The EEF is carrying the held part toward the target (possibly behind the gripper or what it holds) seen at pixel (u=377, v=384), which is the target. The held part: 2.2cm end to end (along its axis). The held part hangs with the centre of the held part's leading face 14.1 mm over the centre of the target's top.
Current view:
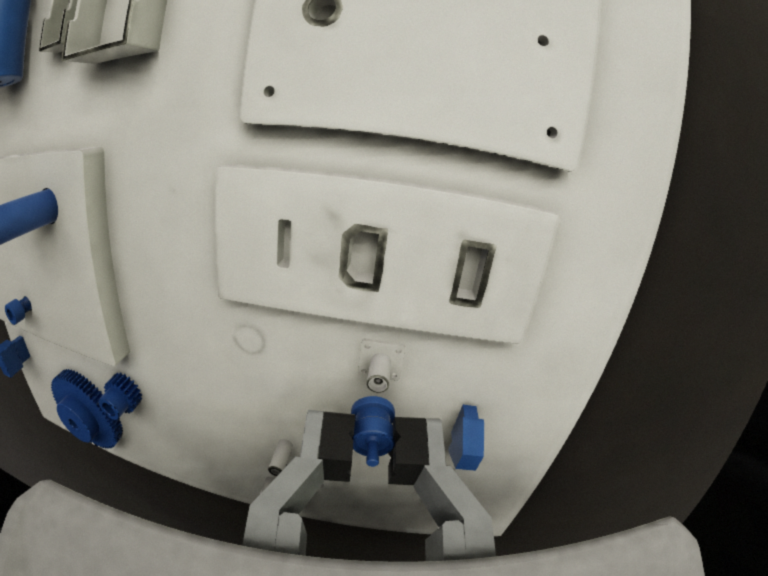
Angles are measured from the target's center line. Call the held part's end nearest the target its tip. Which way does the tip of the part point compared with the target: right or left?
Left
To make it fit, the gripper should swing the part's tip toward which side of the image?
Right
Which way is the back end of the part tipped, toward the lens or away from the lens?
Away from the lens
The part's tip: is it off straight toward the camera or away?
Toward, by 3.0°.
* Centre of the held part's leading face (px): (372, 410)
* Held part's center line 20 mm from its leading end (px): (372, 457)
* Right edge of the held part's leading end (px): (394, 411)
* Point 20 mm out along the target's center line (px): (372, 422)
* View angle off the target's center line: 39.1 degrees
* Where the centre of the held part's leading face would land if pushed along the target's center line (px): (376, 384)
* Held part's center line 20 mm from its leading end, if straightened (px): (366, 454)
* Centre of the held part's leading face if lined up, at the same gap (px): (374, 410)
